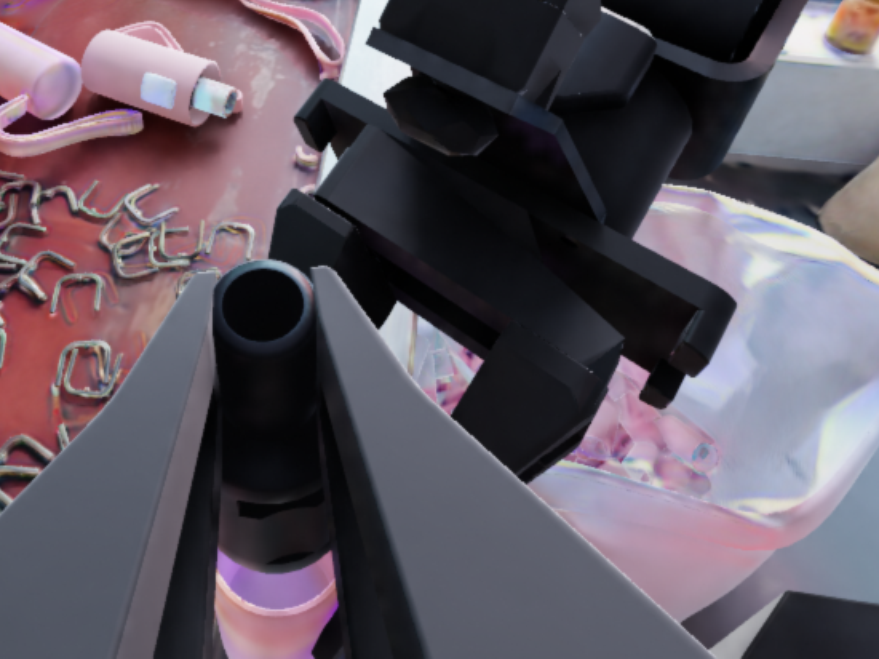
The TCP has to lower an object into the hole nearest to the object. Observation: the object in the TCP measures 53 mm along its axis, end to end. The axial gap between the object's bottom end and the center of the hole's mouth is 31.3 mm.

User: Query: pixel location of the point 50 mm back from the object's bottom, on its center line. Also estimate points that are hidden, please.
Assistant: (263, 315)
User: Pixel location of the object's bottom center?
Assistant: (274, 481)
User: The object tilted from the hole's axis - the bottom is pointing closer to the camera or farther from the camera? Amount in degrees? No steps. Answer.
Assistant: closer, 1.0°
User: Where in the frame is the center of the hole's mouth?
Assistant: (277, 525)
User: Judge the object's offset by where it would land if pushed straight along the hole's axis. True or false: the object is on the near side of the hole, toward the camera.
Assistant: True
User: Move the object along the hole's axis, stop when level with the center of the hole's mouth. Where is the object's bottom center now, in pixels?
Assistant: (277, 547)
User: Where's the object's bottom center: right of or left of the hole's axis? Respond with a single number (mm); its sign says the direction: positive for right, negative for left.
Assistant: -0.2
